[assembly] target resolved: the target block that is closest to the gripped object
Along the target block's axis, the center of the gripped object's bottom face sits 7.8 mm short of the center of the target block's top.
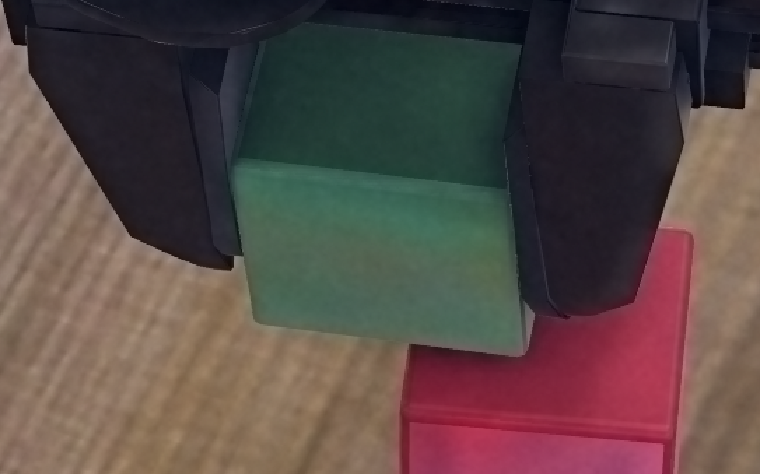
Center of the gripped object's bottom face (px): (414, 230)
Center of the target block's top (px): (549, 316)
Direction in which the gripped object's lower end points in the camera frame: [0.10, 0.55, 0.83]
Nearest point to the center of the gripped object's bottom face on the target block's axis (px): (551, 269)
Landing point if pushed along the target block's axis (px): (413, 277)
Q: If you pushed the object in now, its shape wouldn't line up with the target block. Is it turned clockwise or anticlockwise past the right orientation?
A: It's turned clockwise past it.
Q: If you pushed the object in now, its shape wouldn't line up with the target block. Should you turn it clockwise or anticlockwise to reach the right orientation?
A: Turn it anticlockwise.
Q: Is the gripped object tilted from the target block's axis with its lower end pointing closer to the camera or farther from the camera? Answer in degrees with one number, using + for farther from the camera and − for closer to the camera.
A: 6
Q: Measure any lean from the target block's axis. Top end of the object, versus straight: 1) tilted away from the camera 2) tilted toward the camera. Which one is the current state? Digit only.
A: 2
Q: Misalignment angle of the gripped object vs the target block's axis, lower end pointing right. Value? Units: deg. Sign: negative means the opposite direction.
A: 4
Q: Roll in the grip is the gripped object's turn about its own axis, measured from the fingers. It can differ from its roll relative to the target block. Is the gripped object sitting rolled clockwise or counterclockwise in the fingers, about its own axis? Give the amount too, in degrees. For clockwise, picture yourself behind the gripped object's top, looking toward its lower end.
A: 1° clockwise
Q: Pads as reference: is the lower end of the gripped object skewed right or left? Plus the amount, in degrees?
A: 0°
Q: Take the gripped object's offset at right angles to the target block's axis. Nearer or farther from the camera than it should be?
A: farther
